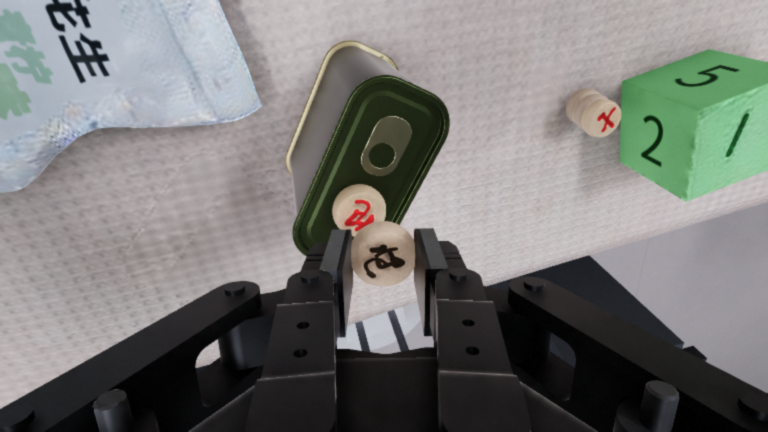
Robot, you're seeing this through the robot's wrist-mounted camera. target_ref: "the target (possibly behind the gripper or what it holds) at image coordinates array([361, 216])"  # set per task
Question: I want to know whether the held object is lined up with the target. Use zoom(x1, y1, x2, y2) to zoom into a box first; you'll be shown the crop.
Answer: zoom(290, 150, 480, 340)
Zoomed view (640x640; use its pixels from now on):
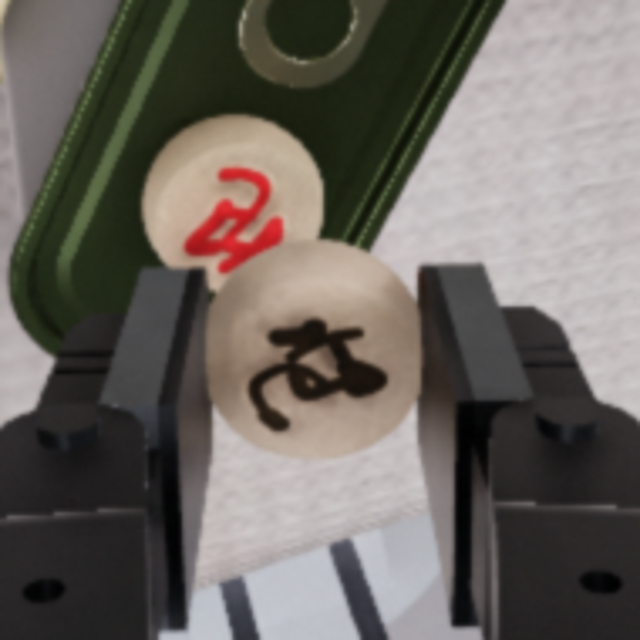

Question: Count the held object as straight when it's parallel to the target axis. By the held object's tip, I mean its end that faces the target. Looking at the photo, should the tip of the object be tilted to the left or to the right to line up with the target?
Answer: To the left.

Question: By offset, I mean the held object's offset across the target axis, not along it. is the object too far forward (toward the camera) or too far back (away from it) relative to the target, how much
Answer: too far forward, 6 mm

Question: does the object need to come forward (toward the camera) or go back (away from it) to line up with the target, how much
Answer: back, 6 mm

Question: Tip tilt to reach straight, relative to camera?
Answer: 5° toward the camera.

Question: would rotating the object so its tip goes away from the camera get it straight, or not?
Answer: no
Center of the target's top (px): [240, 222]
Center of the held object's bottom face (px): [313, 325]
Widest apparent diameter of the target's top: 174 px
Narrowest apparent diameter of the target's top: 146 px
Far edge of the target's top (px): [267, 289]
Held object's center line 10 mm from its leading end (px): [314, 377]
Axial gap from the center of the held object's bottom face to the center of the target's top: 35 mm
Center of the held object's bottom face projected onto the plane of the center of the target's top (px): [252, 176]
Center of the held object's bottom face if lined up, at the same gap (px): [297, 377]
